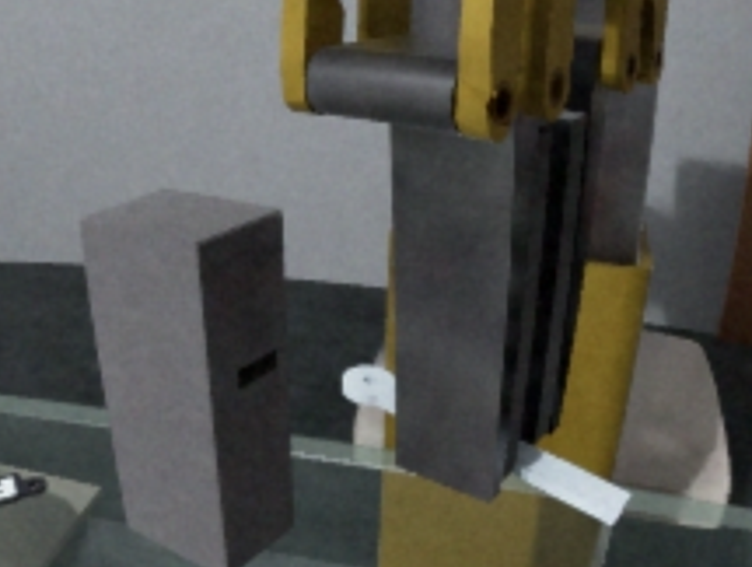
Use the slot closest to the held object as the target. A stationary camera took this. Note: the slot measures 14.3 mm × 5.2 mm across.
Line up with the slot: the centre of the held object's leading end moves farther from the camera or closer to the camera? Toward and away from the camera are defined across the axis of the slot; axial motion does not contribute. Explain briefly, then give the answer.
Leading end at [347, 374], slot at [258, 369]
Gap along the axis ≈ 26.2 mm
Pushed straight in, it lands at [257, 345]
Its miss has a component of 8.5 px closer to the camera
Scale that way ≈ 2.5 px/mm
Offset = 8.5 / 2.5 = 3.4 mm
Final answer: farther
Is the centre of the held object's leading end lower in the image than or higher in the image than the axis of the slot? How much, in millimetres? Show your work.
Leading end at [347, 374], slot at [258, 369]
Gap along the axis ≈ 26.2 mm
Pushed straight in, it lands at [257, 345]
Its miss has a component of 22.3 px up in the image
Scale that way ≈ 4.18 px/mm
Offset = 22.3 / 4.18 = 5.3 mm
Final answer: 5.3 mm higher
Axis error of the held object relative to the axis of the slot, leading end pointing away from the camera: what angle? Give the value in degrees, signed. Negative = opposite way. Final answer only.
-4
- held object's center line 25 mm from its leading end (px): [444, 421]
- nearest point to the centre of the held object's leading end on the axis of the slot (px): [347, 400]
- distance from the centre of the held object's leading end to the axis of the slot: 6.3 mm
